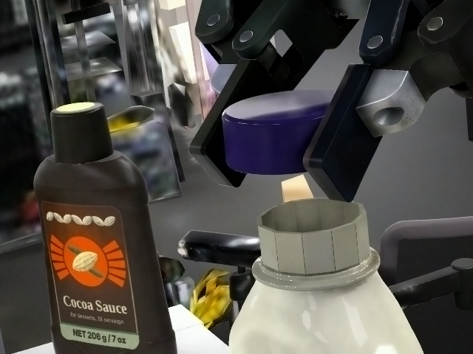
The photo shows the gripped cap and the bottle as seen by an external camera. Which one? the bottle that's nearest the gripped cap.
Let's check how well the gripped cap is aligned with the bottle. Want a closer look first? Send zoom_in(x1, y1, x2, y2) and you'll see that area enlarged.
zoom_in(180, 60, 420, 300)
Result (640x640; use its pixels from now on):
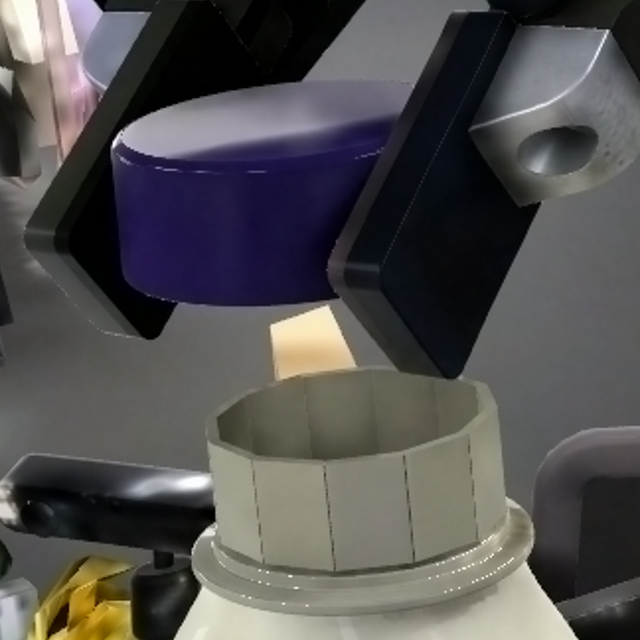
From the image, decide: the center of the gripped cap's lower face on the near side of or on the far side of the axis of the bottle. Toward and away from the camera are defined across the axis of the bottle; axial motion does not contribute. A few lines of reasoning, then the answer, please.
Leading end at (295, 257), bottle at (350, 412)
Gap along the axis ≈ 19.1 mm
Pushed straight on, it lands at (312, 408)
Its miss has a component of 7.4 px to the far side
Scale that way ≈ 2.71 px/mm
Offset = 7.4 / 2.71 = 2.7 mm
Answer: Far side
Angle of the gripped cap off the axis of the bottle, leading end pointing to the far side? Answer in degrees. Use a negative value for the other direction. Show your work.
If it were straight, the gripped cap would be seen about 74° from end-on
It's seen about 74° from end-on
Its top leans 74 - 74 = 0°
Answer: 0
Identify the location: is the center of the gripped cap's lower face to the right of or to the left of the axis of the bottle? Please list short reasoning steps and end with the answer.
Leading end at (295, 257), bottle at (350, 412)
Gap along the axis ≈ 19.1 mm
Pushed straight on, it lands at (312, 408)
Its miss has a component of 37.1 px left
Scale that way ≈ 8.38 px/mm
Offset = 37.1 / 8.38 = 4.4 mm
Answer: Left
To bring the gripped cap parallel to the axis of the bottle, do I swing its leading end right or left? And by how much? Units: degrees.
0°
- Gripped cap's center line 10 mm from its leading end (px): (286, 176)
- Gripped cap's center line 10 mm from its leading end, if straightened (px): (286, 176)
